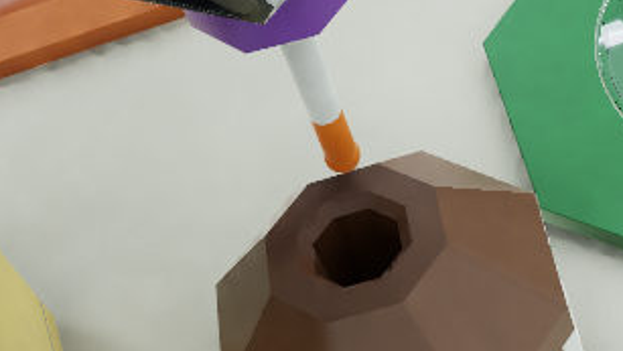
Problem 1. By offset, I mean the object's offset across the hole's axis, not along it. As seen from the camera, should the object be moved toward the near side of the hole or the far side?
near
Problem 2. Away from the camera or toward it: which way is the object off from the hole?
away
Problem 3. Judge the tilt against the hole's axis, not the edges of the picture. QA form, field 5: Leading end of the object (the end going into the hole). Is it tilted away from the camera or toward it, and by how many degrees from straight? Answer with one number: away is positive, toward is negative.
9°
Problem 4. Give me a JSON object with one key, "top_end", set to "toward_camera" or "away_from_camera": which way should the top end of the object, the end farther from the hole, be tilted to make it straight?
{"top_end": "away_from_camera"}
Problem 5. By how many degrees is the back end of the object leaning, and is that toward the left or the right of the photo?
2°, toward the right.
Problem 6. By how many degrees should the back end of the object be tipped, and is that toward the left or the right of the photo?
2°, toward the left.
